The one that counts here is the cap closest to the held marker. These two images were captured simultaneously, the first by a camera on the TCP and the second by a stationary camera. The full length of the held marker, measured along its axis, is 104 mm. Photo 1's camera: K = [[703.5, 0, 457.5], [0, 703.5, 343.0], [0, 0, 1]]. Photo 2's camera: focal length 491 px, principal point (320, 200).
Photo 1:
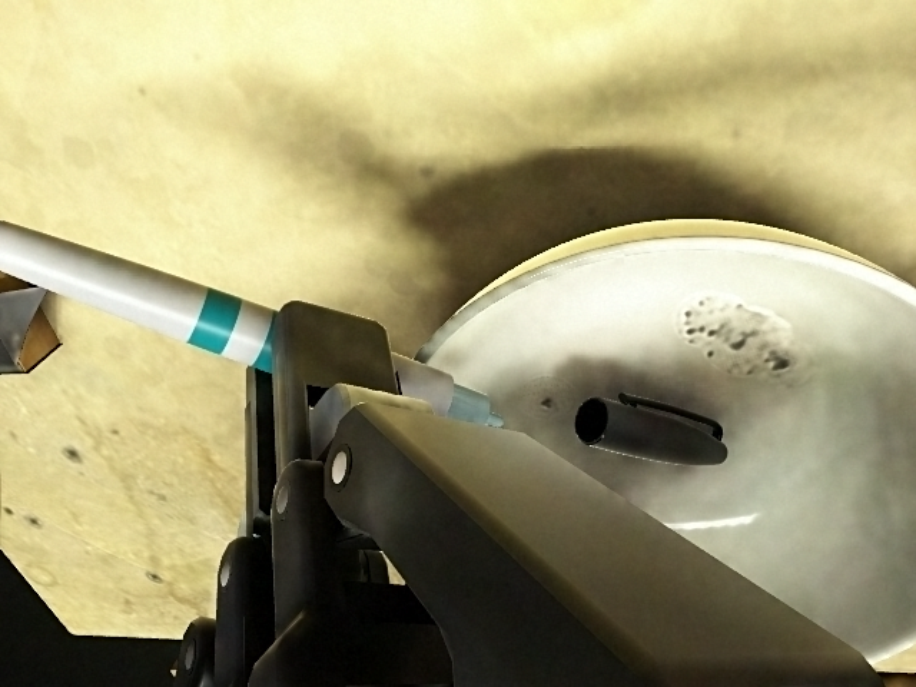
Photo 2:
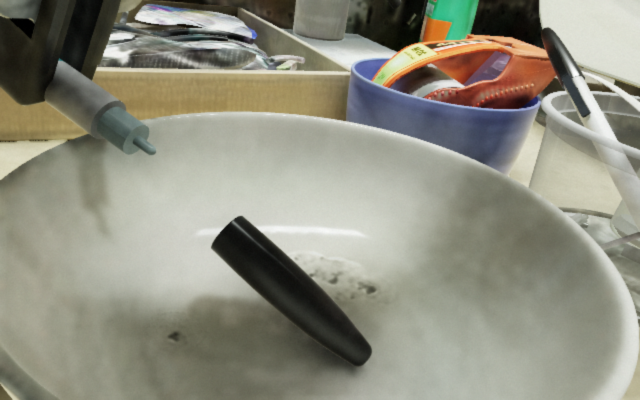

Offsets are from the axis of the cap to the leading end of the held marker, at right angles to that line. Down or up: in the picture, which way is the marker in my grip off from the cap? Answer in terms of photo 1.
down
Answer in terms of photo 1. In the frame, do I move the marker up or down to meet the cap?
up
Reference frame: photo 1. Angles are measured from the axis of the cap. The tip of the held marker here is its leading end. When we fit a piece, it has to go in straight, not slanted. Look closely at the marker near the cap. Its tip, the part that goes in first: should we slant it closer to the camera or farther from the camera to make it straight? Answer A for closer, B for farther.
B
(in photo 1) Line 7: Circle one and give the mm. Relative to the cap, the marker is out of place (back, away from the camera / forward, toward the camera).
Forward, toward the camera, 2.4 mm
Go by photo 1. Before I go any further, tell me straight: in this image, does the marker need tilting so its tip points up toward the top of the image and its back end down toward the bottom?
Yes
